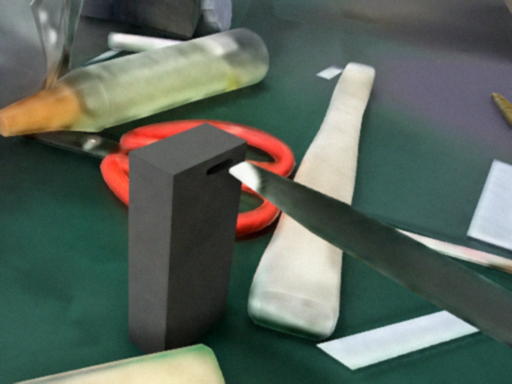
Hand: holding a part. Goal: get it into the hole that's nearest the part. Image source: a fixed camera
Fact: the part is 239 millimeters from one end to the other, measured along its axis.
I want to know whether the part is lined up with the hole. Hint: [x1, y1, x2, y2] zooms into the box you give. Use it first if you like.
[170, 90, 340, 260]
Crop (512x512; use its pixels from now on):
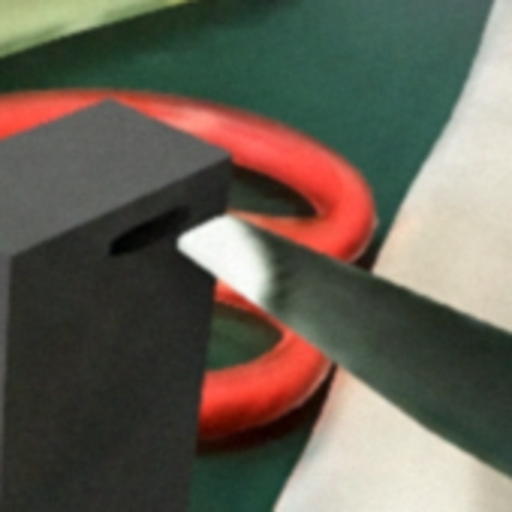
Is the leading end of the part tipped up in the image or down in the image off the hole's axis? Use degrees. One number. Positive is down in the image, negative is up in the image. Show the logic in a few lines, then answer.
Leading end at [203, 230]
20 mm back along its center line: [364, 320]
If it were straight, that would be at [367, 309]
The difference has a component of 11.0 px down in the image
At about 10.59 px/mm, that's 11.0 / 10.59 = 1.0 mm
Its back end leans asin(1.0 / 20) = 3° that way, so its leading end points up in the image
Final answer: -3
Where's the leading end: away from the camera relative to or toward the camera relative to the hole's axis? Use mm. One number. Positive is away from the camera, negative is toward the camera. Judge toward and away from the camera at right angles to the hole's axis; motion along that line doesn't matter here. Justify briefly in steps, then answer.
Leading end at [203, 230], hole at [150, 232]
Gap along the axis ≈ 2.7 mm
Pushed straight in, it lands at [182, 219]
Its miss has a component of 23.3 px away from the camera
Scale that way ≈ 5.33 px/mm
Offset = 23.3 / 5.33 = 4.4 mm
Final answer: 4.4
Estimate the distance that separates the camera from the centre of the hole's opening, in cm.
15.7 cm
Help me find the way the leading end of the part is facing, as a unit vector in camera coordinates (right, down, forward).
[-0.78, -0.45, 0.44]
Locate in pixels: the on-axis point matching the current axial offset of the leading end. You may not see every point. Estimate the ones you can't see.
[171, 242]
